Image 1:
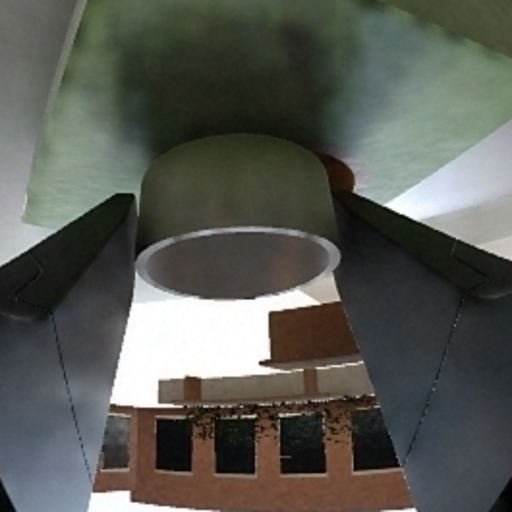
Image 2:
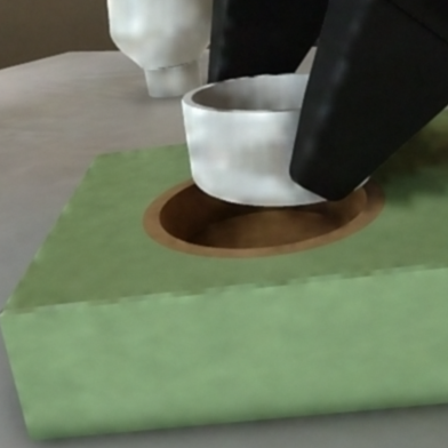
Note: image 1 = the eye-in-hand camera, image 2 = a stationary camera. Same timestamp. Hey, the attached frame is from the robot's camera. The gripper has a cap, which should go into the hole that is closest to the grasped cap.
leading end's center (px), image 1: [234, 181]
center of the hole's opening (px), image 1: [263, 194]
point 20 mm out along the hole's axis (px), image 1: [267, 281]
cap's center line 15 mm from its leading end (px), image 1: [237, 249]
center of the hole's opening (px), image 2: [260, 201]
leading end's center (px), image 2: [281, 177]
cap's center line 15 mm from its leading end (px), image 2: [277, 110]
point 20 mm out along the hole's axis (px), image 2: [248, 107]
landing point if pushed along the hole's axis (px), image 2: [281, 181]
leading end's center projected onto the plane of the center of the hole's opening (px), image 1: [234, 176]

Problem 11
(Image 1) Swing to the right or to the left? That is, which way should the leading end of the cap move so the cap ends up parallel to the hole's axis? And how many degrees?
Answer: right, 1°

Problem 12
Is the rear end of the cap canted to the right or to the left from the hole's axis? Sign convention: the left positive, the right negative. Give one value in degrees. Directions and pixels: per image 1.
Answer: -1

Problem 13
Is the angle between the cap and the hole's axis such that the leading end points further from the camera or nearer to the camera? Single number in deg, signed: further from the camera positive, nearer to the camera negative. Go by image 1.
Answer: 3

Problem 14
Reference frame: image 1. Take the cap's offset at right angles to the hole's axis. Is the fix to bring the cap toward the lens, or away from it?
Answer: Away from the lens, 9 mm.

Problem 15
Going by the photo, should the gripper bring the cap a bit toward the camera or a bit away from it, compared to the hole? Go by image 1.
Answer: A bit away from the camera, 9 mm.

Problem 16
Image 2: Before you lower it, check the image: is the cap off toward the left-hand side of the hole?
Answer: No

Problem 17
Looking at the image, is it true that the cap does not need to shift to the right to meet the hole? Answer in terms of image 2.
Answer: Yes
